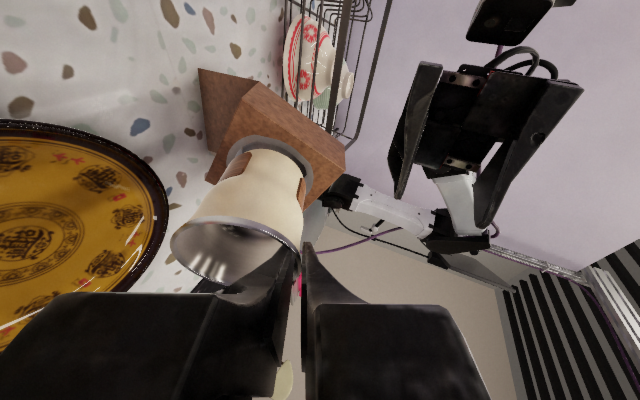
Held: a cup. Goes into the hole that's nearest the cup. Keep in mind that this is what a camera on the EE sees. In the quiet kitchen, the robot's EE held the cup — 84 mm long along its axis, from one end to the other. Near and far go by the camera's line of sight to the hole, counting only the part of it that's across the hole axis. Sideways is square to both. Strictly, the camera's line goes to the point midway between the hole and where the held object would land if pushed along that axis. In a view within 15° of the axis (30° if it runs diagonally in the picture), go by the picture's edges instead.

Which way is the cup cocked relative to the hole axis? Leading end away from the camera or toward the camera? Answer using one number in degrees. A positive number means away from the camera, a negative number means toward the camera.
0
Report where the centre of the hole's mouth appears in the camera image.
(270, 175)
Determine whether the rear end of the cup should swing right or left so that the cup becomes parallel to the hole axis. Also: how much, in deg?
left, 1°
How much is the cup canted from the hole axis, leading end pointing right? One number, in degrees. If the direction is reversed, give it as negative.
-1
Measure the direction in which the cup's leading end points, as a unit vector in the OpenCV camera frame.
[0.05, -0.68, 0.73]
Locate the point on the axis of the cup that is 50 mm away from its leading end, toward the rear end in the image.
(253, 221)
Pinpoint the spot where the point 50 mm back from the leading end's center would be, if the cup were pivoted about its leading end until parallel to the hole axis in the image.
(252, 220)
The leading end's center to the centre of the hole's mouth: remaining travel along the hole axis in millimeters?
12 mm
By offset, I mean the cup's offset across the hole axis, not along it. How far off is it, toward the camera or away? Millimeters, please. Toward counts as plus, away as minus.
+4 mm
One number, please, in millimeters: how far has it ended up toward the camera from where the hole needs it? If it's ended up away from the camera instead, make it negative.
+4 mm
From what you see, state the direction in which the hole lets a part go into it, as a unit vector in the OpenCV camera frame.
[0.06, -0.67, 0.74]
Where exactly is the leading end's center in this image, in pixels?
(269, 179)
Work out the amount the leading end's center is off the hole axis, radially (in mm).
4 mm
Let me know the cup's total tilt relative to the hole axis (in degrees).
1°
